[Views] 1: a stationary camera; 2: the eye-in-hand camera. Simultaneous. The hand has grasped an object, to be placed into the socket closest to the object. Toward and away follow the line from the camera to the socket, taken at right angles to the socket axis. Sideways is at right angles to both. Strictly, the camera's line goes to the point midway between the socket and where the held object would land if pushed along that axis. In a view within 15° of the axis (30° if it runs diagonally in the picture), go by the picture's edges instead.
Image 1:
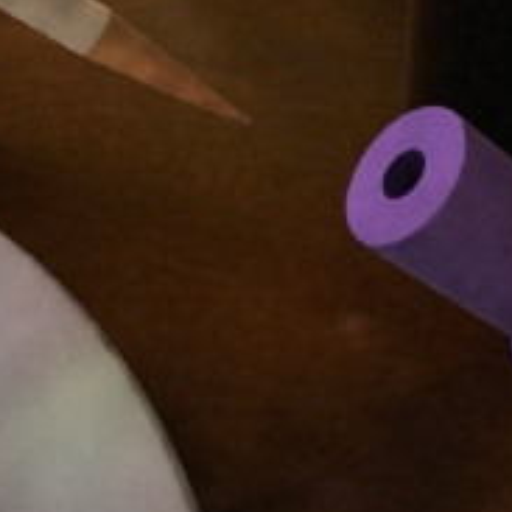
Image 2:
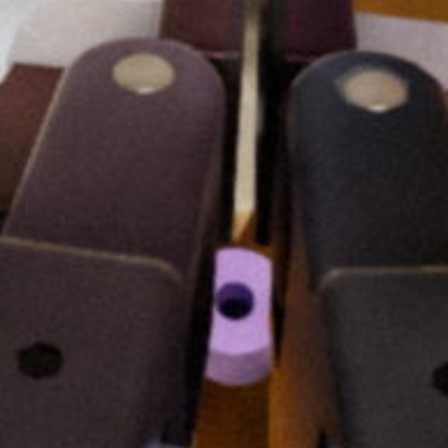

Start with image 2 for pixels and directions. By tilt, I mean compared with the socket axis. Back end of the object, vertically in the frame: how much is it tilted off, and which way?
4°, up
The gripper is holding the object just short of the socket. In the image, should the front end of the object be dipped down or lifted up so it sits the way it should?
up
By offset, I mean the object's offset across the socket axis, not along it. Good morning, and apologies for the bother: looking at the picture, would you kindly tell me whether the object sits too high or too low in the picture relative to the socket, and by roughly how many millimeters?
Too high, by 6.8 mm
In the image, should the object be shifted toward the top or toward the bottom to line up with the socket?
Toward the bottom
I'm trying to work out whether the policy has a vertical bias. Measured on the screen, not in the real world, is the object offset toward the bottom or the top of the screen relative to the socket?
Top
